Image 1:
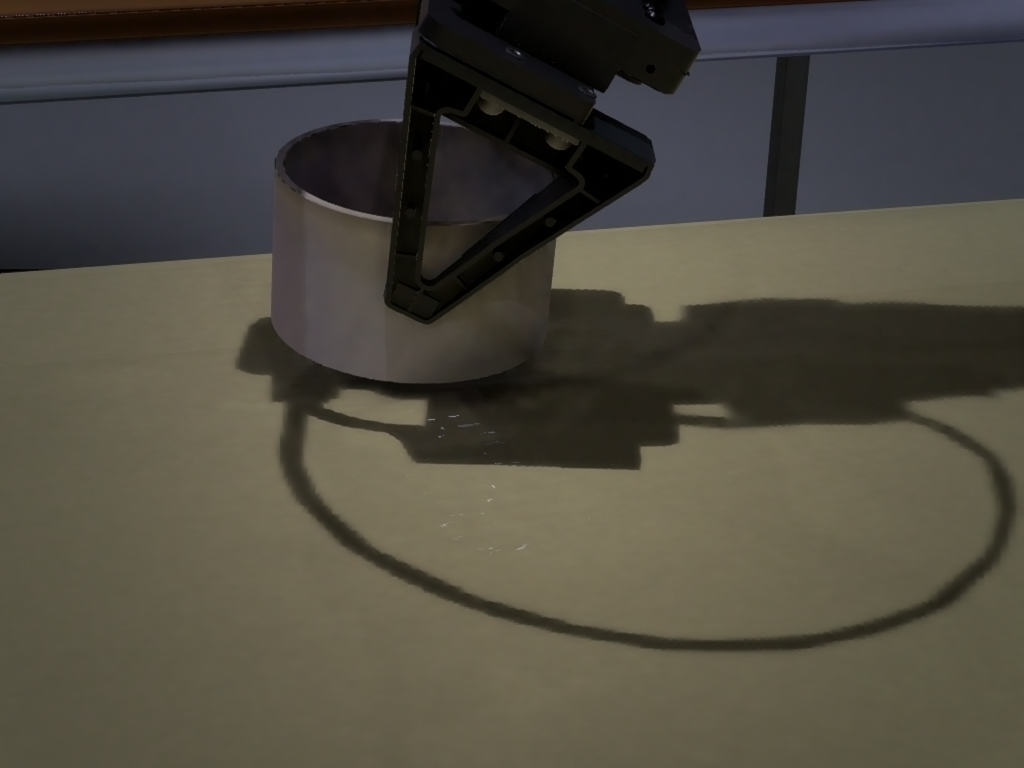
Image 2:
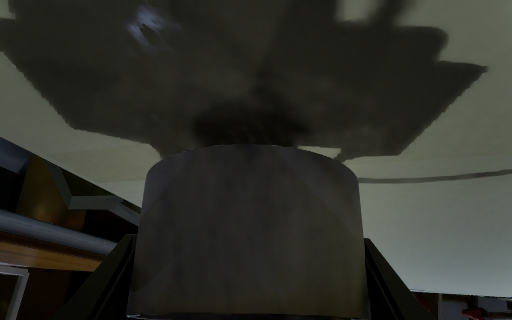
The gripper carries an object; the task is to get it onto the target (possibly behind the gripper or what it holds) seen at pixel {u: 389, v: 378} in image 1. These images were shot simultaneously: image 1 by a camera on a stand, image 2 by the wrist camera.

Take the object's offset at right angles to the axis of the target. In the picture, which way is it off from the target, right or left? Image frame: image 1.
right
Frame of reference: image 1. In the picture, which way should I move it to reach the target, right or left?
left
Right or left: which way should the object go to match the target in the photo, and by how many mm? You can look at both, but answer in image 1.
Left, 6.1 mm
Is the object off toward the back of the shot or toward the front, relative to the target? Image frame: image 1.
Toward the back
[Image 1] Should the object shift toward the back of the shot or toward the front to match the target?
Toward the front
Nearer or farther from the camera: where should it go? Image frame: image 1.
nearer
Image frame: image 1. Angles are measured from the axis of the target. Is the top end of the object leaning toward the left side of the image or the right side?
Right side
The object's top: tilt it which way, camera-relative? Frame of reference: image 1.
Away from the camera.
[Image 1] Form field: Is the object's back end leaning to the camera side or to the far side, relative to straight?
The back end leans 3° to the camera side.
